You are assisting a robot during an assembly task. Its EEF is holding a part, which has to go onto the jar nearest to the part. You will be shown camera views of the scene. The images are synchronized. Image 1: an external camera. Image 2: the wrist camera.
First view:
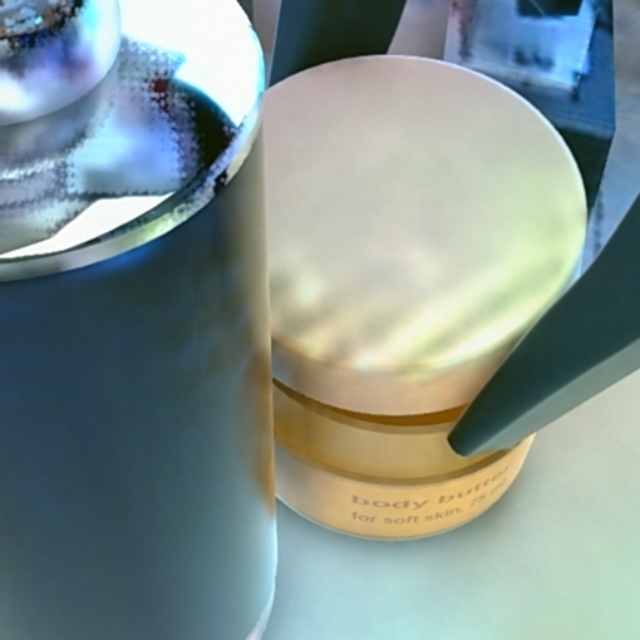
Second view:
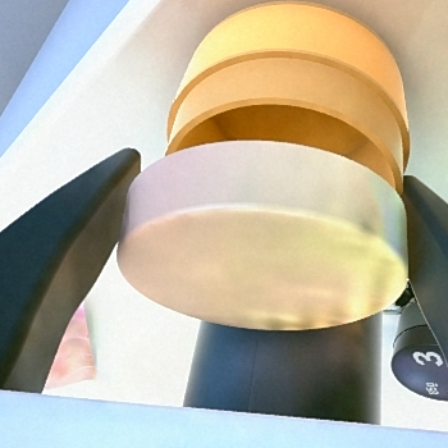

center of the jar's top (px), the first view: (400, 304)
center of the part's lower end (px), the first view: (399, 254)
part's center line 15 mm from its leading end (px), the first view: (394, 208)
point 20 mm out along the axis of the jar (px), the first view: (407, 235)
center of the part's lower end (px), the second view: (265, 221)
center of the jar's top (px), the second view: (280, 190)
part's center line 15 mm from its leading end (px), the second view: (261, 273)
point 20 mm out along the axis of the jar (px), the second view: (272, 249)
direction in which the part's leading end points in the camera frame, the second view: [0.07, -0.88, 0.47]
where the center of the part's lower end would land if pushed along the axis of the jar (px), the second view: (270, 188)
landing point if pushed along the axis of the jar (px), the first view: (395, 294)
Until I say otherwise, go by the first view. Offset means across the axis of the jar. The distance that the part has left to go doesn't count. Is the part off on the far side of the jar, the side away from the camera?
Yes
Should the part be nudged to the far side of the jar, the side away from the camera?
No
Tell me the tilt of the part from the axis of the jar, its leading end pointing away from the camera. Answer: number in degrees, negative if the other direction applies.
9
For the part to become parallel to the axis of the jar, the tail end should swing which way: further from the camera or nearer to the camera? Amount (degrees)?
further, 9°
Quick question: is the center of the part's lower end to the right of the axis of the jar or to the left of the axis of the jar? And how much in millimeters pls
left, 1.2 mm
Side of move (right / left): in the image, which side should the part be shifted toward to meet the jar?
Right
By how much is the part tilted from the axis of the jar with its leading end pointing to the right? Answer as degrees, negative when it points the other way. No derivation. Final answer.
6
